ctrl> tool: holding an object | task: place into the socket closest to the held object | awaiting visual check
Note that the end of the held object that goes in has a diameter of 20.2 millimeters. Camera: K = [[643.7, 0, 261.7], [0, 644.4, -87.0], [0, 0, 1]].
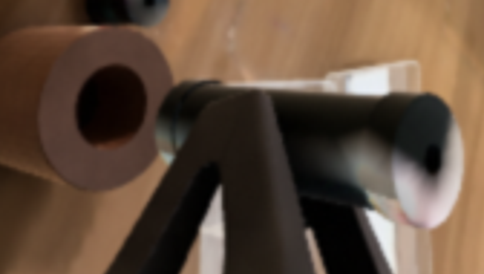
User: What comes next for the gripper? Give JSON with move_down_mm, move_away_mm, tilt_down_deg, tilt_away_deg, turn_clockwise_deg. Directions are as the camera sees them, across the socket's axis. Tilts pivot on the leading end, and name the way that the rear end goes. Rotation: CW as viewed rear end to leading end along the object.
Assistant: {"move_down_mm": -1.7, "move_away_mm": 0.3, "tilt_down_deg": 0, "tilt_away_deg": 0, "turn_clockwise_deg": 0}
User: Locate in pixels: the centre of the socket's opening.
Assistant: (112, 106)
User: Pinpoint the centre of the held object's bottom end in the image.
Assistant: (190, 124)
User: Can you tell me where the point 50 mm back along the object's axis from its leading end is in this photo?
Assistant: (370, 150)
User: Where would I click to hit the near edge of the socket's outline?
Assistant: (76, 101)
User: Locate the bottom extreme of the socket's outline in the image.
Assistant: (104, 150)
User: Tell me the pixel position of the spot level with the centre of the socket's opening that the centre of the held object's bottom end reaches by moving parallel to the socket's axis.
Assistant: (110, 112)
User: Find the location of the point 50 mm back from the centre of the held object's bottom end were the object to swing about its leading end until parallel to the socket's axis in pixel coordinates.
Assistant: (371, 151)
